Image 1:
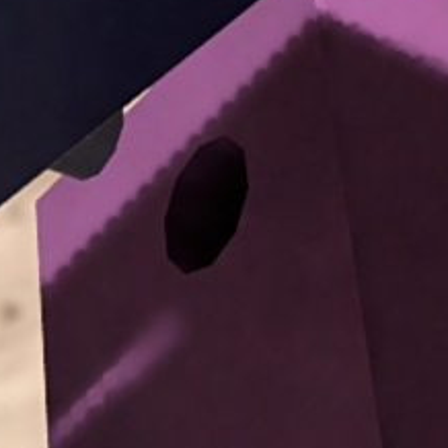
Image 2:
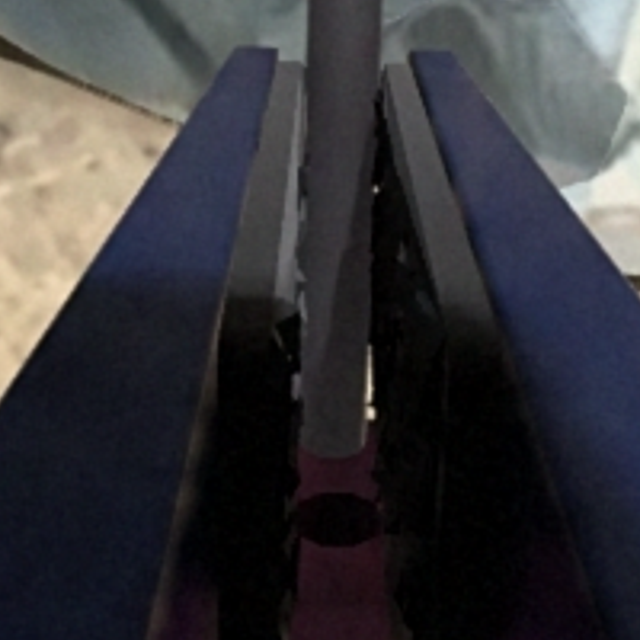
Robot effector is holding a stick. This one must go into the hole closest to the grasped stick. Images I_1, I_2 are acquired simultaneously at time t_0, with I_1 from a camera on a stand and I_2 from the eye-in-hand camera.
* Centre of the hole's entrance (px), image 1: (205, 204)

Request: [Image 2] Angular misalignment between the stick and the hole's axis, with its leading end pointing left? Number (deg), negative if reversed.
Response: 1

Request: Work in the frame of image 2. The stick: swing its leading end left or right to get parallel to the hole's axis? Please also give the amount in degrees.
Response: Right, 1°
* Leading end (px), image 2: (332, 440)

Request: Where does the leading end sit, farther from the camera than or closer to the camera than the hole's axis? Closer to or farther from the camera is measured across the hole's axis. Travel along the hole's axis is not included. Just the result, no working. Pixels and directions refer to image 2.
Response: Closer
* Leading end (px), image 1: (97, 135)

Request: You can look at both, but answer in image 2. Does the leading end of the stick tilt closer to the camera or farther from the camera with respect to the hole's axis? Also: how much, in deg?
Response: Farther, 2°
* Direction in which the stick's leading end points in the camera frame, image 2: [-0.01, 0.95, 0.31]
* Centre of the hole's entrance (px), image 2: (336, 518)
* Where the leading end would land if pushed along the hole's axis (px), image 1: (242, 179)
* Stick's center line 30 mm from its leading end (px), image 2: (341, 113)
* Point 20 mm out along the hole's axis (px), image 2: (338, 325)
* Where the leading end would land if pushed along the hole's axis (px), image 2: (331, 543)
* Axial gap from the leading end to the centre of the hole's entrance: 10.5 mm
